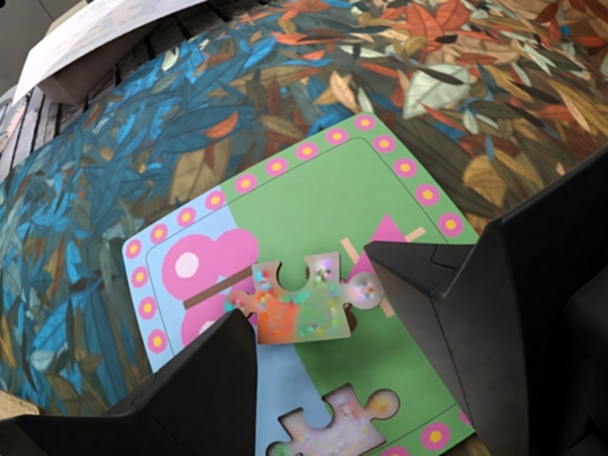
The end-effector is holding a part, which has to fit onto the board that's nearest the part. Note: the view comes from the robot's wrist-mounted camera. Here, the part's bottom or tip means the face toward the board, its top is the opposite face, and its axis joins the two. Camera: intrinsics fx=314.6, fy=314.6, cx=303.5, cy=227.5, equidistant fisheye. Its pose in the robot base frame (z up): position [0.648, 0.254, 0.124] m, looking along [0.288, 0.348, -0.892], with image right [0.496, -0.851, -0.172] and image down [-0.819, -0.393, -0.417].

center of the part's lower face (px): x=300, y=299
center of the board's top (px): x=309, y=308
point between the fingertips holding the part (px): x=303, y=295
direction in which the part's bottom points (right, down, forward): [0.28, 0.30, 0.91]

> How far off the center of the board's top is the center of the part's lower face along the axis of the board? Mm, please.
Unclear from nearly end-on: probably 11 to 24 mm. A look from the side would help.
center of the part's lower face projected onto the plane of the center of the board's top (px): x=310, y=310

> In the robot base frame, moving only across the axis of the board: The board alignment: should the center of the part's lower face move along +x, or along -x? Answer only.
+x

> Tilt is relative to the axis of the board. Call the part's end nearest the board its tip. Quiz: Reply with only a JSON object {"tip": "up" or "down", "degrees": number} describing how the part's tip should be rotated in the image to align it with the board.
{"tip": "down", "degrees": 6.7}

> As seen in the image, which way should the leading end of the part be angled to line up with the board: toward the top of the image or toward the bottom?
bottom

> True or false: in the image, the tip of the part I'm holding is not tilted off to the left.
True

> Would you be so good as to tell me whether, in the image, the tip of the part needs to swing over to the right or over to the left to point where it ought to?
It needs to swing 6.4° over to the left.

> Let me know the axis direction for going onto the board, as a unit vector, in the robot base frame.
[0.00, 0.00, -1.00]

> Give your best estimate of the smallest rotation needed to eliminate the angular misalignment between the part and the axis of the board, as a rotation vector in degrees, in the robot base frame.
[2, 9, 0]

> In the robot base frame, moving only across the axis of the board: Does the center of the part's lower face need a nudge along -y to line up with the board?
no

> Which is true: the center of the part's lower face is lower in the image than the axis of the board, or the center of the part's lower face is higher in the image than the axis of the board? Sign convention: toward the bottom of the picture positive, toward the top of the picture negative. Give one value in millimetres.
1.0
